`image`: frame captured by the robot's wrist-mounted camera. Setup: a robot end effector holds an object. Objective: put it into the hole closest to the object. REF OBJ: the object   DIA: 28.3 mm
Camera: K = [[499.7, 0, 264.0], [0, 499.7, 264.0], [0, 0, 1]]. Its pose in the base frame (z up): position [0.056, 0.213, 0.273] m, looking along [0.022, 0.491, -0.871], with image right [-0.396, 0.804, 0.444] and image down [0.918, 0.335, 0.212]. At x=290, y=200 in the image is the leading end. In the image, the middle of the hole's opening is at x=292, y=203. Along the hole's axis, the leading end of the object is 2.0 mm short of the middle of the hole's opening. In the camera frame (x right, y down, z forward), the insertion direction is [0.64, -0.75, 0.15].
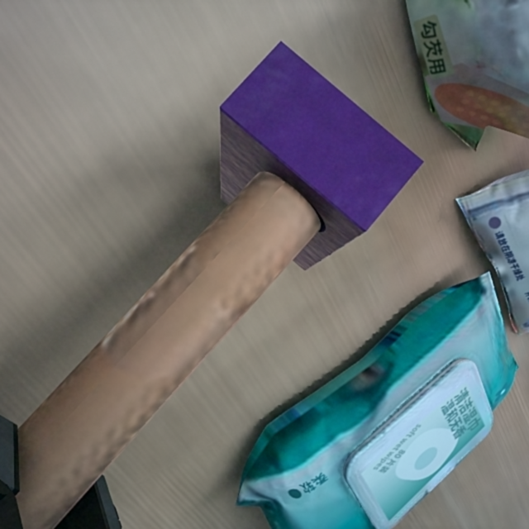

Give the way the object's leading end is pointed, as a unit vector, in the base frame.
[-0.93, 0.36, 0.00]
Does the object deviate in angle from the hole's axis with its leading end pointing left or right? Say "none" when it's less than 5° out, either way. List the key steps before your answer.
Leading end at x=290, y=200
50 mm back along its center line: x=189, y=310
If it were straight, that would be at x=192, y=312
The difference has a component of 3.6 px left
At about 3.08 px/mm, that's 3.6 / 3.08 = 1.2 mm
Its back end leans asin(1.2 / 50) = 1° that way, so its leading end points right
Answer: none
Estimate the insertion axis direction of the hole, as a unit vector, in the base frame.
[-0.94, 0.34, 0.00]
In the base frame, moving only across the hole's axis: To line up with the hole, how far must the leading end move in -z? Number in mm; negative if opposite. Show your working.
Move right ≈ 1.6 mm, along [0.30, 0.85, 0.44]
Move away from the camera ≈ 8.6 mm, along [0.15, 0.41, -0.90]
z: 1.6 × 0.44 + 8.6 × -0.9 = -7.0 mm
Answer: 7.0
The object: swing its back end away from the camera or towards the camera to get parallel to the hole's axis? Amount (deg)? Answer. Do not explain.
0°
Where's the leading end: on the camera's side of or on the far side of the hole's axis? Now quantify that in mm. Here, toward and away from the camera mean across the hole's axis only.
8.6 mm to the camera's side
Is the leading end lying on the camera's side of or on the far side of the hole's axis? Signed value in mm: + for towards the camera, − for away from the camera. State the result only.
8.6
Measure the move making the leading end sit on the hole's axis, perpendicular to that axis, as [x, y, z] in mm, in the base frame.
[1.7, 4.9, -7.0]
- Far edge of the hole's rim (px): x=285, y=211
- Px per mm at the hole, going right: 2.8
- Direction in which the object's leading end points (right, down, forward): [0.66, -0.73, 0.15]
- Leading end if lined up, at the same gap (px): x=289, y=208
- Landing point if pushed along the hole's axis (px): x=293, y=195
